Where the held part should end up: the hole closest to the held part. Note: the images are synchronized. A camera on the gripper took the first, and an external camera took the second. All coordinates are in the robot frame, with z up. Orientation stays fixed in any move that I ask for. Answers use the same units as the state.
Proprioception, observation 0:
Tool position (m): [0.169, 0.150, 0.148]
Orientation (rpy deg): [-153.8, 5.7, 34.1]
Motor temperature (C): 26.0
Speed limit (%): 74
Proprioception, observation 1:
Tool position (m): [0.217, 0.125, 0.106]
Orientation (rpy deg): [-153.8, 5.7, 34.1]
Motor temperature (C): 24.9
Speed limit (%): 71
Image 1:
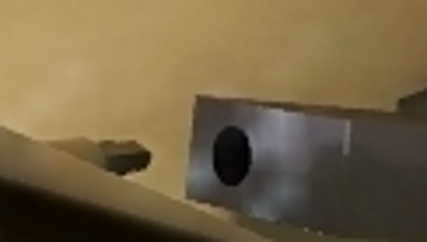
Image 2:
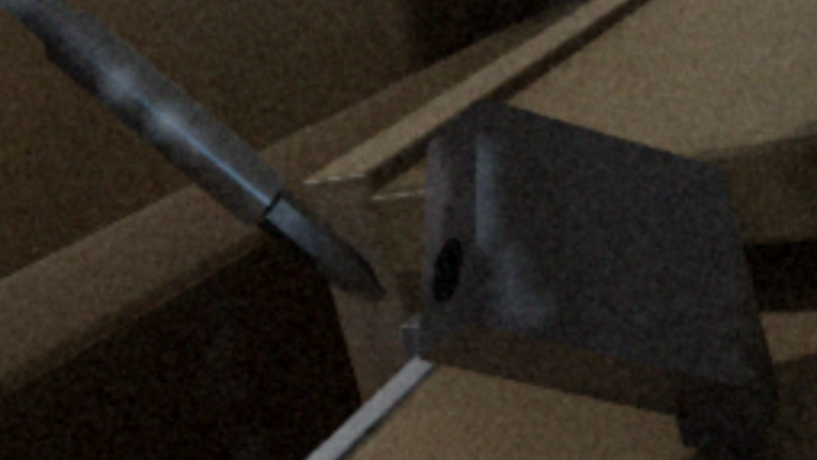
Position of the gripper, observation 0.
[0.169, 0.150, 0.148]
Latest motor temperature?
24.9 C
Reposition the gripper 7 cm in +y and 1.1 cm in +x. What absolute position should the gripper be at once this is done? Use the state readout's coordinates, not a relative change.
[0.228, 0.195, 0.106]
